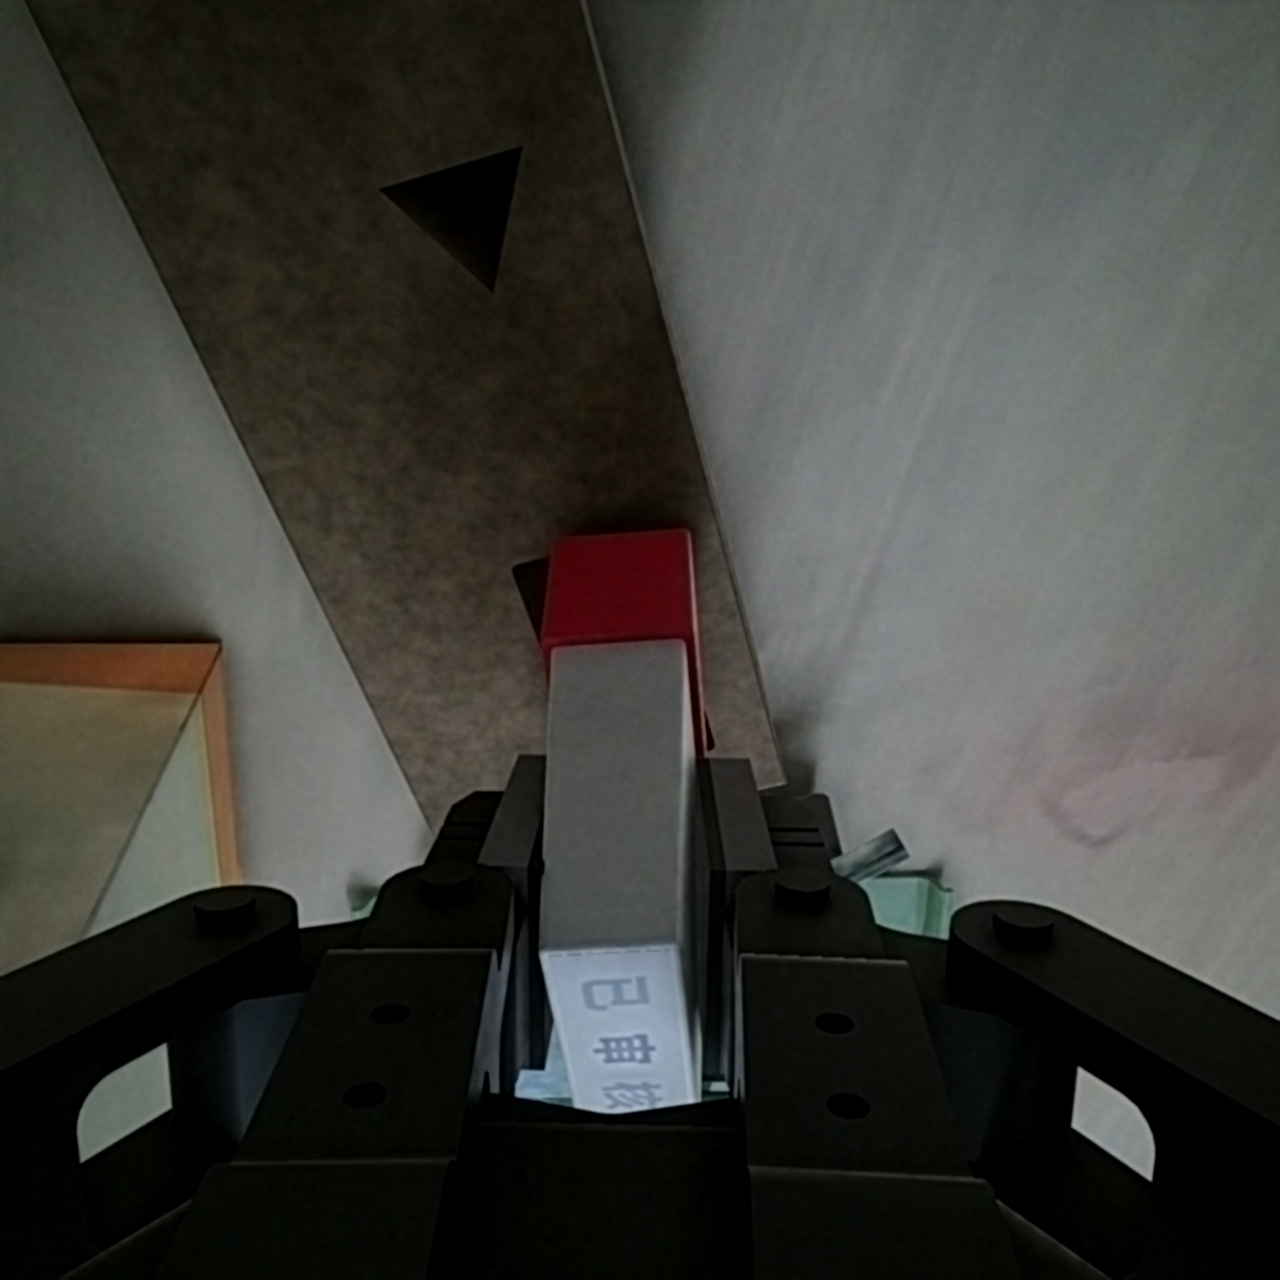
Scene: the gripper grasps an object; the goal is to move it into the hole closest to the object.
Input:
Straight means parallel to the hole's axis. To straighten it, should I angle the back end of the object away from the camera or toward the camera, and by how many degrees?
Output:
Toward the camera, 5 degrees
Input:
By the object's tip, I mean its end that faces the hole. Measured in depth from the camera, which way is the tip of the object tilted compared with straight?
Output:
Toward the camera
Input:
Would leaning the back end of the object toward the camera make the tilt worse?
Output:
No
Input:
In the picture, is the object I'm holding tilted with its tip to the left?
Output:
No
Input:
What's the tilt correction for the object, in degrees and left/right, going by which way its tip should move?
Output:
4° left
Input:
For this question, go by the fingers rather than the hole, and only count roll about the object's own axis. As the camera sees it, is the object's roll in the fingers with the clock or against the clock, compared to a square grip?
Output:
against the clock
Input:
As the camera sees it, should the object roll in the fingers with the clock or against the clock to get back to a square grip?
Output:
with the clock
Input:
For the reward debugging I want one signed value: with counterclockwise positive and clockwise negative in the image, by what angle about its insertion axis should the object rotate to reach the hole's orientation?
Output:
10°
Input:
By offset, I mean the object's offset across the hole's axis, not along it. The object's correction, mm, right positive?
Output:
-2.4 mm
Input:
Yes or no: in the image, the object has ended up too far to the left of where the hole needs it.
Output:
No
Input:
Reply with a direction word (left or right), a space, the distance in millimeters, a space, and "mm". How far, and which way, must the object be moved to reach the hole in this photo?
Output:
left 2.4 mm
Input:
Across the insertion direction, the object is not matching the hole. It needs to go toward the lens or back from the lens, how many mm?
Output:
Back from the lens, 6.0 mm.
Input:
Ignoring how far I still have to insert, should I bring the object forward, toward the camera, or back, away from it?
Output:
I should bring it back.
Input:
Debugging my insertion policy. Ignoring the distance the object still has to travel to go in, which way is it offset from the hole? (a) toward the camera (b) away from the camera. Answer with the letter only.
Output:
a
